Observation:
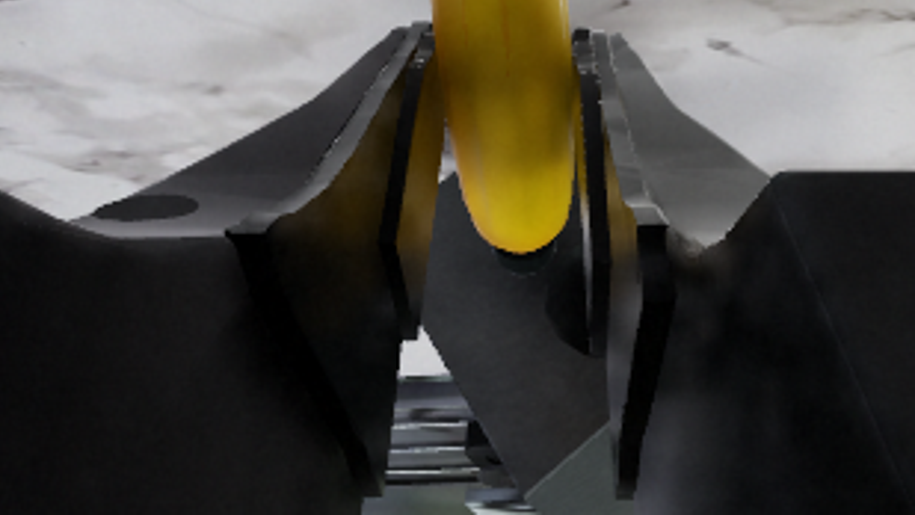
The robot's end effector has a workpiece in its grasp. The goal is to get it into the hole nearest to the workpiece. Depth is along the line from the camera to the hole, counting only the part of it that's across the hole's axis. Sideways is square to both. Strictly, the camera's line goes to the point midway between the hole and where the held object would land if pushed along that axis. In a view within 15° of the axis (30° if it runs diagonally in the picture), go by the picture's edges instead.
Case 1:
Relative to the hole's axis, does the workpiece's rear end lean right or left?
right
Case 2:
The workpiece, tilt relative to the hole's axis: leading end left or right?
left
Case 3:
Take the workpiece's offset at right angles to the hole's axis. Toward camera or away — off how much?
15 mm away from the camera.
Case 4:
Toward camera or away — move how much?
15 mm toward the camera.
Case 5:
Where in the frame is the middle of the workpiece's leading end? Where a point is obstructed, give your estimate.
(525, 255)
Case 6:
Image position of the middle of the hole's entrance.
(606, 292)
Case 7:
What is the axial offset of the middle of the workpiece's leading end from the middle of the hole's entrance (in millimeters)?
3
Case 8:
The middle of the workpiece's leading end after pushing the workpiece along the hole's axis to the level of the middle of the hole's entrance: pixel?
(530, 262)
